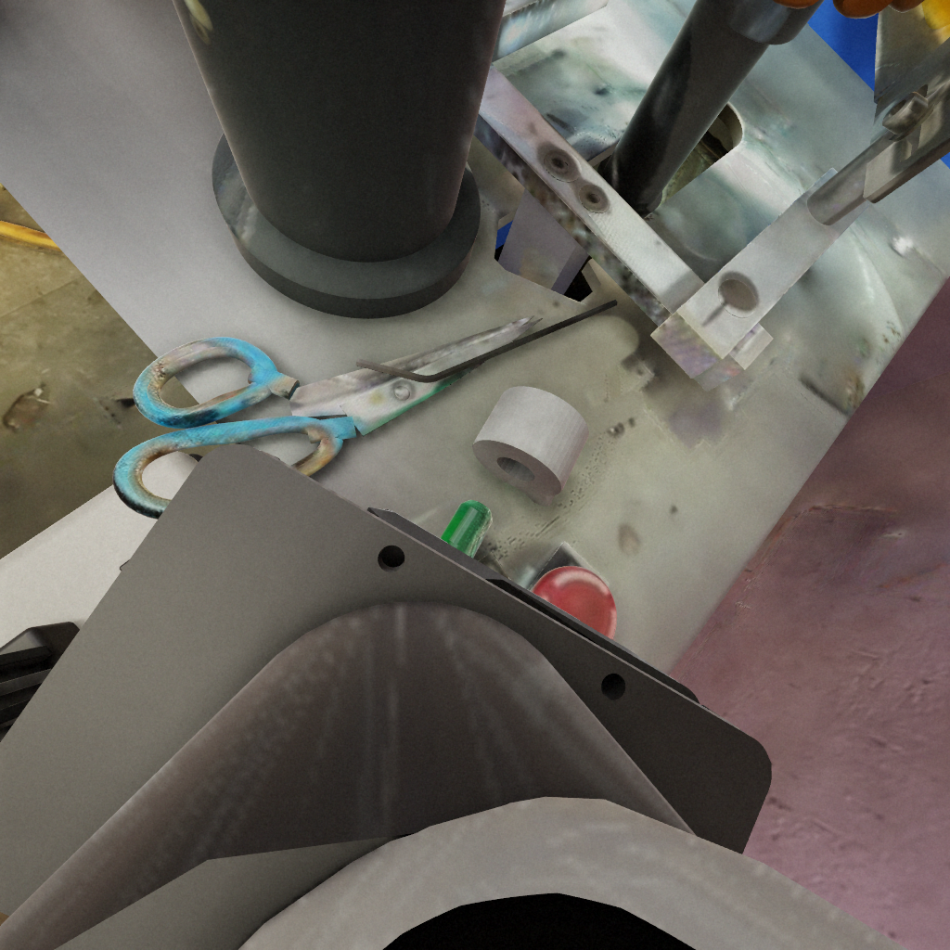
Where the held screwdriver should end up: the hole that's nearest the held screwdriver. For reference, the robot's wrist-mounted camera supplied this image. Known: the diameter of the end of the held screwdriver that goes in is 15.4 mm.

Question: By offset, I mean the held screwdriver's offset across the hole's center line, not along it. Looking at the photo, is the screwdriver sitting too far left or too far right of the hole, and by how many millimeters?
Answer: Too far left, 5.8 mm
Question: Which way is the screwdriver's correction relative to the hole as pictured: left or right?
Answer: Right
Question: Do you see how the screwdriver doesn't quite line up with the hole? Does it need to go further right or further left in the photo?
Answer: It needs to go further right.
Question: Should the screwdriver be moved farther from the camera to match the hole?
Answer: Yes
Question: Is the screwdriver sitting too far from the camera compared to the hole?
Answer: No
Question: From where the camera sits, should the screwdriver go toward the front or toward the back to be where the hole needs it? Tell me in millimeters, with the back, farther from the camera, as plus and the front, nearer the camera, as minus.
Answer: +2.2 mm
